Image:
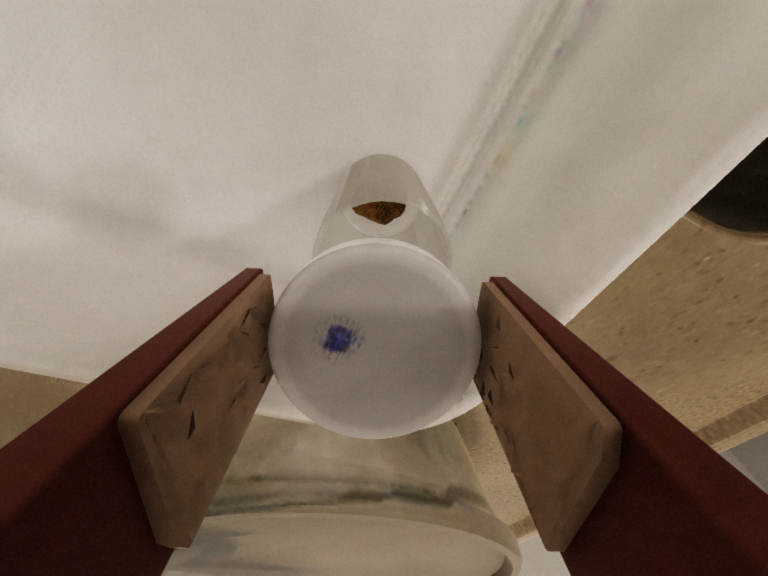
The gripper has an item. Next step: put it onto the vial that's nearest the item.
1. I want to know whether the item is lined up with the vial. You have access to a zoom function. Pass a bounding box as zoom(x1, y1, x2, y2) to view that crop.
zoom(270, 180, 650, 560)
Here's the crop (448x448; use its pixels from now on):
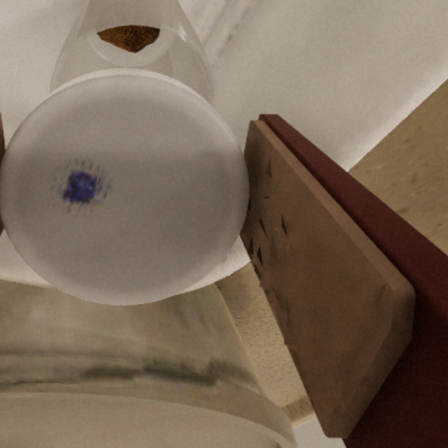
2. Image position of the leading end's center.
[124, 180]
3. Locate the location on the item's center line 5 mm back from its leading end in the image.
[124, 192]
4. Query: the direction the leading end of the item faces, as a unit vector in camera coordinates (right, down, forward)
[-0.03, -0.27, 0.96]
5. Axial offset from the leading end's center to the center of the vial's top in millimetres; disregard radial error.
22.3 mm
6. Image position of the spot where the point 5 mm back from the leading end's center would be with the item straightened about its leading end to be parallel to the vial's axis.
[124, 200]
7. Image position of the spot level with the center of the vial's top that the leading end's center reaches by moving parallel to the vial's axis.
[125, 115]
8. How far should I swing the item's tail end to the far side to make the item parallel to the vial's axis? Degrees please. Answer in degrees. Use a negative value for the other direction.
+21
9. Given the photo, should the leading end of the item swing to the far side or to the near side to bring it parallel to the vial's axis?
near side
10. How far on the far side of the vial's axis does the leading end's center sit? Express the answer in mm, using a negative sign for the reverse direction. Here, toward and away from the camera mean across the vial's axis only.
+3.9
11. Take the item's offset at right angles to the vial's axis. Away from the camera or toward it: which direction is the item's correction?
Toward the camera.
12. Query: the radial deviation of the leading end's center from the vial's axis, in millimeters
4.4 mm
